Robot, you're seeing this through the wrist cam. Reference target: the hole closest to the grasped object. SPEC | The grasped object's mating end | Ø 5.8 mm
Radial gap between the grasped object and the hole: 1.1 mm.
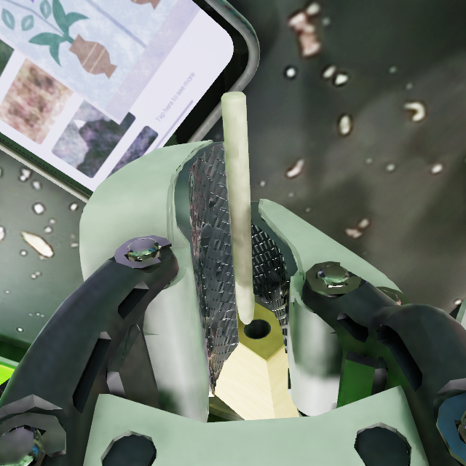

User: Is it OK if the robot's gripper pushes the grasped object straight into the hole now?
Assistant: No. Tilt the grasped object's rear end 5 degrees left and 2 degrees towards the camera, pivoting on its leading end. Move the grasped object 2.9 mm right and 1.8 mm towards the camera. Then guide it straight in.
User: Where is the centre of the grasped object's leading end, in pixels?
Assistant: [246, 322]
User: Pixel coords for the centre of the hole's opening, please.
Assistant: [257, 329]
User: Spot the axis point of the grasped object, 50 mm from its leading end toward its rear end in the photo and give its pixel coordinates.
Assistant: [237, 179]
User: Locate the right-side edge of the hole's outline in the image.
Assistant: [269, 326]
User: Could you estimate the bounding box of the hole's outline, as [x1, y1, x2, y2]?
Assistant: [244, 320, 269, 338]
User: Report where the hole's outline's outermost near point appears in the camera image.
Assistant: [259, 338]
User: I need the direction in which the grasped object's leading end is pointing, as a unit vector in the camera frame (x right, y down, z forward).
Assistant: [0.06, 0.86, 0.51]
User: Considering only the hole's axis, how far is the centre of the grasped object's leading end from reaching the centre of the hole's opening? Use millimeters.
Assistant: 1.9 mm
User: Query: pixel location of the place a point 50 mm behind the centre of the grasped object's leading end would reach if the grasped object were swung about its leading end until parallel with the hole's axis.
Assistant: [222, 184]
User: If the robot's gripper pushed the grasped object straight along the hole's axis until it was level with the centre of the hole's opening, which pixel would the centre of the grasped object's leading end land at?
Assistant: [247, 326]
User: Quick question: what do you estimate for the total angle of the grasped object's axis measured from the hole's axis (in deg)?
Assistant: 5 degrees
